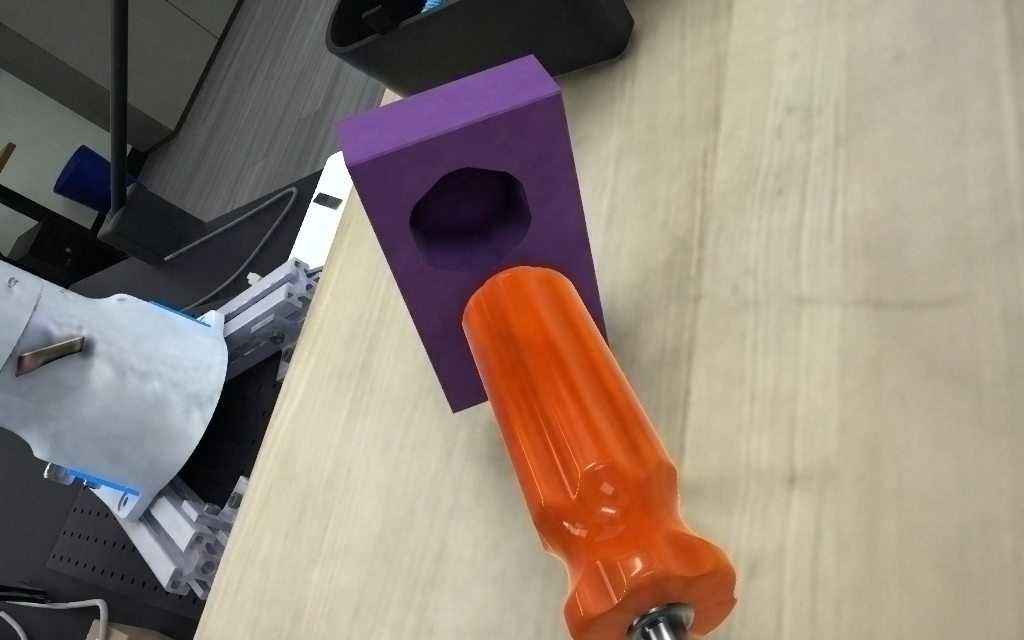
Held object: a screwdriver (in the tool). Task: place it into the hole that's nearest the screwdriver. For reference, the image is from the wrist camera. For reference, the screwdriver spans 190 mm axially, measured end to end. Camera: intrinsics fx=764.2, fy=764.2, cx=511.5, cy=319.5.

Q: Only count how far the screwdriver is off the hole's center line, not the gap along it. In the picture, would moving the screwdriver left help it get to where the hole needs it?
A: Yes
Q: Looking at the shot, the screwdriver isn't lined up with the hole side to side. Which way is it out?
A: Right
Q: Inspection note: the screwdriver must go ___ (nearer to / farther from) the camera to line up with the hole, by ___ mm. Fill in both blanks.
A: Nearer to, 11 mm
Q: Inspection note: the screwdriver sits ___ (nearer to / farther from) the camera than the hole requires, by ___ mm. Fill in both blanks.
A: Farther from, 11 mm
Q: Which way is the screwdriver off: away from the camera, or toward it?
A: away
